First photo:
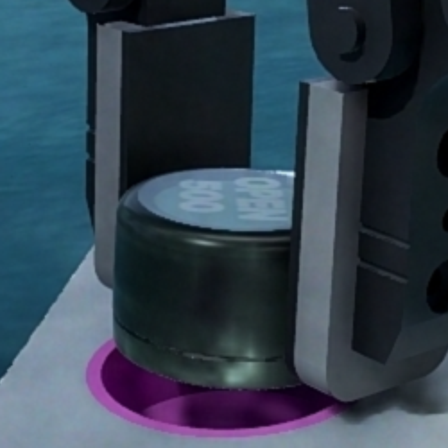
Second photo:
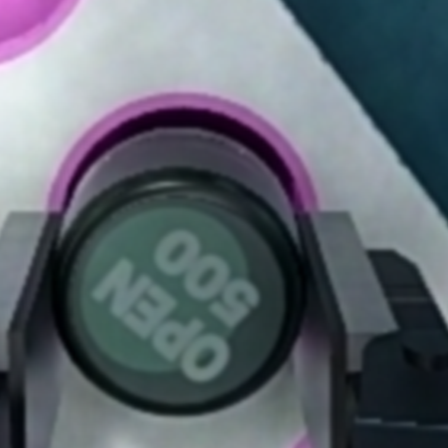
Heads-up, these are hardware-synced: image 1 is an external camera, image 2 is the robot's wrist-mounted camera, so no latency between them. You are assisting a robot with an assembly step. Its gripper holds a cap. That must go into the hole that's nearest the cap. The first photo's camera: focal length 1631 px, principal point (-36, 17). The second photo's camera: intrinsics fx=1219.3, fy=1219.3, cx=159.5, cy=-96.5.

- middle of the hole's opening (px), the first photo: (228, 367)
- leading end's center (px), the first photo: (229, 341)
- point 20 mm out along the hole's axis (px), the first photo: (218, 220)
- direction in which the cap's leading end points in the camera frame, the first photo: [0.00, 0.98, 0.21]
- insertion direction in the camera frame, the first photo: [0.10, 0.97, 0.23]
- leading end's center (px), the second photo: (180, 239)
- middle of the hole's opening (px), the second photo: (182, 230)
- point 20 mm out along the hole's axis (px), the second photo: (186, 276)
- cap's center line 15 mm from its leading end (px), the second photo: (179, 286)
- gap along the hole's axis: 3.7 mm
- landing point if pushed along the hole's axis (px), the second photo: (179, 231)
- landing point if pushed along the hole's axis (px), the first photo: (231, 368)
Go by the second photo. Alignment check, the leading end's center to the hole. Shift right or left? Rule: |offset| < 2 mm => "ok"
ok
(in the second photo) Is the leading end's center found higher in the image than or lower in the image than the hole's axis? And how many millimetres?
lower, 0.2 mm
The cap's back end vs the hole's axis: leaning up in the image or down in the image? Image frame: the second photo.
down
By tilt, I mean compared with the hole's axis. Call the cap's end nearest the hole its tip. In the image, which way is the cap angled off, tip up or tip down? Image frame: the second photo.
Tip up
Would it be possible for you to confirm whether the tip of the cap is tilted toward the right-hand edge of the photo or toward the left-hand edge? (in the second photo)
It is tilted toward the right-hand edge.
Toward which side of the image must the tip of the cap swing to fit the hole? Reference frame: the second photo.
Left
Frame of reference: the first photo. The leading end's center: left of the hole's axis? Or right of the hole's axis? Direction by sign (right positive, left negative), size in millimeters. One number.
0.4
